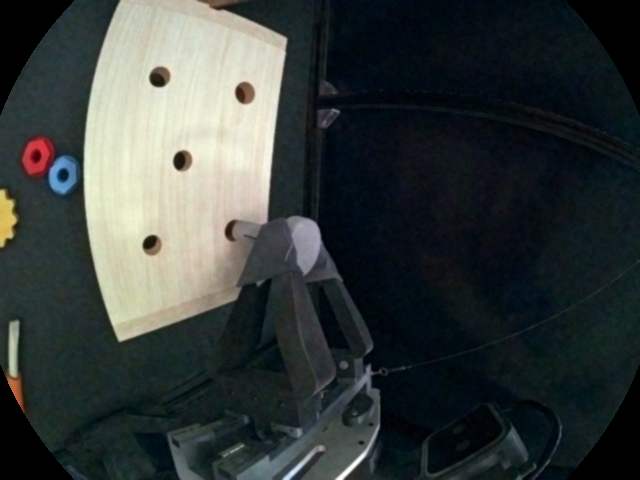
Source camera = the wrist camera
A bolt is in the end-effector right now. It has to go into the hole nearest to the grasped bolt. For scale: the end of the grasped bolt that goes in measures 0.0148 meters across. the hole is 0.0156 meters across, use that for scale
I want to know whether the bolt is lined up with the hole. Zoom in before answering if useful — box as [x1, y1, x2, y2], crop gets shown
[180, 180, 280, 280]
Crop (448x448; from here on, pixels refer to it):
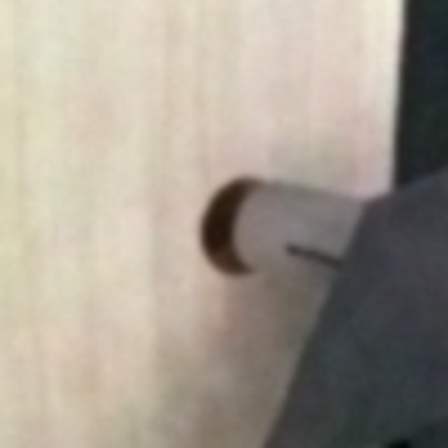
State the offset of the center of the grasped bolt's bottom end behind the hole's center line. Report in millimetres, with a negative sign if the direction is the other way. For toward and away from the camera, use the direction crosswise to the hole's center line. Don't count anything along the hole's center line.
1.6
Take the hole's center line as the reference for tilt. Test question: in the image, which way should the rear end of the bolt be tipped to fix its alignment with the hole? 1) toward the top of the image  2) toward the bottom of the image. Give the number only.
2
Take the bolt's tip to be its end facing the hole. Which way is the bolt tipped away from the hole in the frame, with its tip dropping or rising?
dropping
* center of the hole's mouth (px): (243, 226)
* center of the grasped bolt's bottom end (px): (269, 226)
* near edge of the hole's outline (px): (205, 210)
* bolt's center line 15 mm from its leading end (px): (335, 245)
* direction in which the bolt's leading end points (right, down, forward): [-0.85, -0.21, 0.48]
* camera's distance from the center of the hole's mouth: 16.7 cm
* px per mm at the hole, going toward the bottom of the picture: 6.5
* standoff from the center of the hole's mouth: 4.0 mm
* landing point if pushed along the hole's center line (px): (255, 220)
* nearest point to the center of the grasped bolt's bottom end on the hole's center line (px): (257, 232)
